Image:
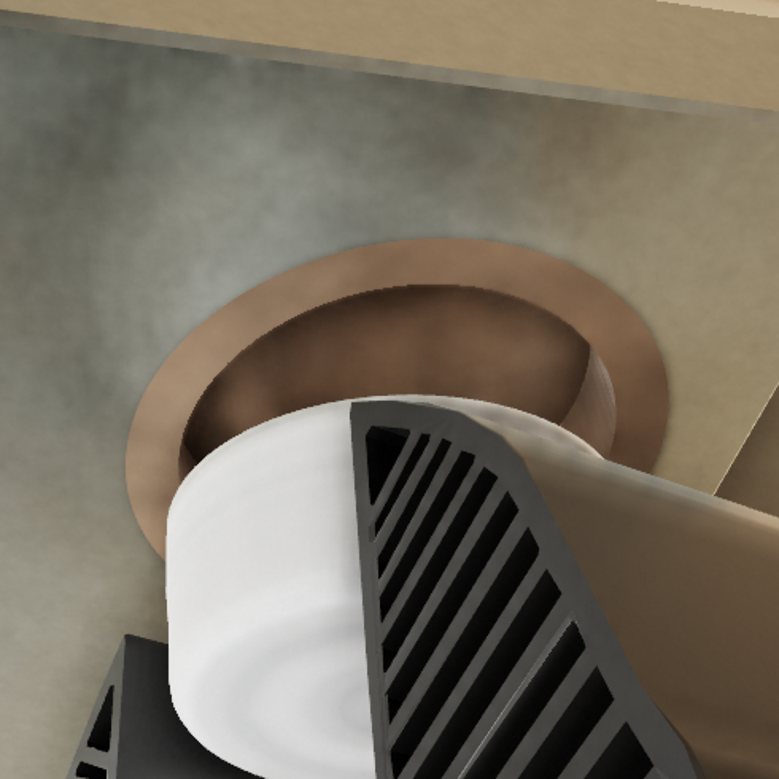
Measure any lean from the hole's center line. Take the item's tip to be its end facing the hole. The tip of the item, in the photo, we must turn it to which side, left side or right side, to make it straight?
left
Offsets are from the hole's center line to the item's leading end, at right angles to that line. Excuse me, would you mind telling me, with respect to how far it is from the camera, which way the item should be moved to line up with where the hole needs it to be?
Farther from the camera
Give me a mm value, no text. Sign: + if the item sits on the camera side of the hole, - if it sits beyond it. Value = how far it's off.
2.4
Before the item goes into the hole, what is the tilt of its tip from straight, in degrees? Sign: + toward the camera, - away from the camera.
+7.7°
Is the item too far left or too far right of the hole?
left
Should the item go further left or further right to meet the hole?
right
